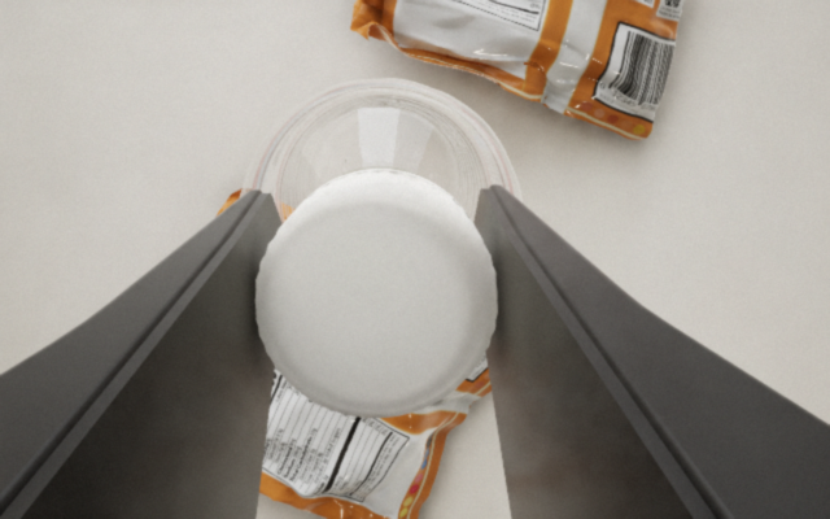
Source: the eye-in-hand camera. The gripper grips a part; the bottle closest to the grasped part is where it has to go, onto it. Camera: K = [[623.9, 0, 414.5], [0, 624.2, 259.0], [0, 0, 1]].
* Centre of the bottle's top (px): (380, 250)
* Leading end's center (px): (380, 275)
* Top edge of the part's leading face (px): (378, 168)
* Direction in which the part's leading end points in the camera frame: [-0.04, -0.23, 0.97]
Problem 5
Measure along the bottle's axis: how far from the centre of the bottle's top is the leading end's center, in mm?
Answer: Unclear when looking along the axis: about 20 to 32 mm. A look from the side would help.
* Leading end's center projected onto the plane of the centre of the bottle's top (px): (381, 240)
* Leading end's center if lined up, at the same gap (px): (377, 287)
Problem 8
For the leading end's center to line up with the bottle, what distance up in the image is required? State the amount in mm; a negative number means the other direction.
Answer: -2
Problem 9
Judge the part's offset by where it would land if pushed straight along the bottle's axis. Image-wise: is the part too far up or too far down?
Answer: Too far up
